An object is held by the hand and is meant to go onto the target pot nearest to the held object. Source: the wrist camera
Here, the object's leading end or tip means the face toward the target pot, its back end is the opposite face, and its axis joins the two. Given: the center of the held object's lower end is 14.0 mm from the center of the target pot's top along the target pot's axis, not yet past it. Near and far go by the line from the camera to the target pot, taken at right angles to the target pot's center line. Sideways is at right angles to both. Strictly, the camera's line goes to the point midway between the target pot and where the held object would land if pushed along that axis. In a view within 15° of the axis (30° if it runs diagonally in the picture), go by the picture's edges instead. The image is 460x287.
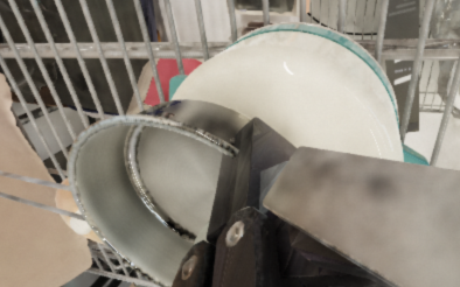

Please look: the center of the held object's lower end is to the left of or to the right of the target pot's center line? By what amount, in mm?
Left, 19.9 mm
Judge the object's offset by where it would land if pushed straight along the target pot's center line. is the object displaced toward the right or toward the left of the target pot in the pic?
toward the left
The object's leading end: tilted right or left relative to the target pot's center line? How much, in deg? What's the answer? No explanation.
0 degrees
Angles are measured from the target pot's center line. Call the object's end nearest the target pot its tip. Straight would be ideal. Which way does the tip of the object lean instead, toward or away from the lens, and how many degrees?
Toward the lens, 3°
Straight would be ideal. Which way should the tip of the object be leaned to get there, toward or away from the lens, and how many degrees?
Away from the lens, 3°
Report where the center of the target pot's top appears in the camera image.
(268,181)
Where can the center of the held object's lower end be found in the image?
(216,187)
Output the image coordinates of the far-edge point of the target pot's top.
(229,241)
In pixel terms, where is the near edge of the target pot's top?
(330,86)
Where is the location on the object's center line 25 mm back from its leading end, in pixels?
(188,228)
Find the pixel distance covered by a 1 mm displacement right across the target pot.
2.1
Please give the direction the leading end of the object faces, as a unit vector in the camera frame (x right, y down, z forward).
[0.30, -0.56, 0.78]
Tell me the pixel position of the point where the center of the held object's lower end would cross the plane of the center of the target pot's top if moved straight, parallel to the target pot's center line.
(227,170)
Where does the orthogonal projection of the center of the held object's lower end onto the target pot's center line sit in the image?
(259,200)
